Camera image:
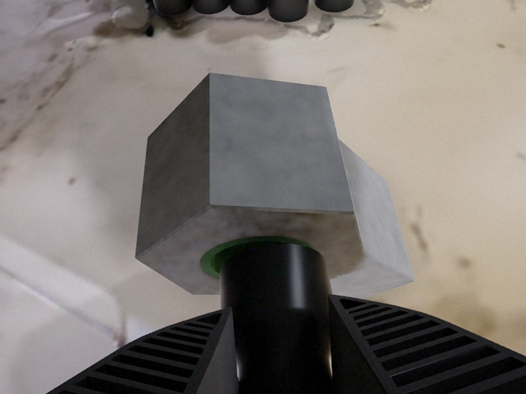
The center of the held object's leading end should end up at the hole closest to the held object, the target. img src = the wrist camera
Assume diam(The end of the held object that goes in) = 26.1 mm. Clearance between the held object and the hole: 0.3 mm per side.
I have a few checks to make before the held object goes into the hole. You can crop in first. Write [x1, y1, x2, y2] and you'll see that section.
[80, 84, 390, 394]
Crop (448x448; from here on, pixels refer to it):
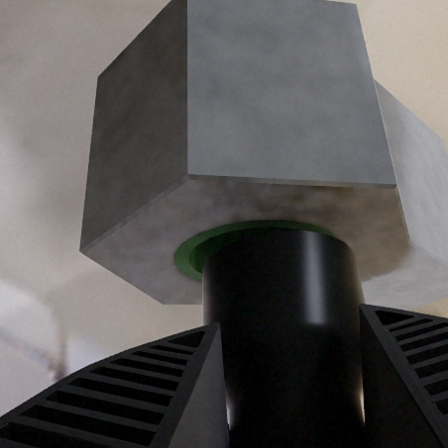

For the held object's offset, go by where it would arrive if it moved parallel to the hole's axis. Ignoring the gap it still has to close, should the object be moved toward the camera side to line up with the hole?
No
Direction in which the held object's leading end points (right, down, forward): [-0.08, -0.78, 0.62]
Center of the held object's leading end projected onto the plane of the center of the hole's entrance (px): (275, 228)

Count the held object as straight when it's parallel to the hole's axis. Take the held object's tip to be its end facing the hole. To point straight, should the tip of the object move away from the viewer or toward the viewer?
toward

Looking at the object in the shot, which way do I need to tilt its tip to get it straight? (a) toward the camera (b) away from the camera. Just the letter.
a
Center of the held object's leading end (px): (279, 271)
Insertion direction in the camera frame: [-0.07, -0.85, 0.53]
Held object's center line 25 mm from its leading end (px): (297, 428)
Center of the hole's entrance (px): (258, 257)
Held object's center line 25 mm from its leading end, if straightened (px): (294, 432)

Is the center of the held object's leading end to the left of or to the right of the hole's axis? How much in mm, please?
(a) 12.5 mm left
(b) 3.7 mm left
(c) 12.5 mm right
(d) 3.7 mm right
d

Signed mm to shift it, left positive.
3.7 mm

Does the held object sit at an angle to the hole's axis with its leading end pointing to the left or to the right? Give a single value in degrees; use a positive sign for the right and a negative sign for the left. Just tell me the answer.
-0.8
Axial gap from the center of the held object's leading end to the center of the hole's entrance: 8.0 mm
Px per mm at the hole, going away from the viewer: 2.0
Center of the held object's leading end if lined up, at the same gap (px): (261, 296)
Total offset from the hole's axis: 12.8 mm
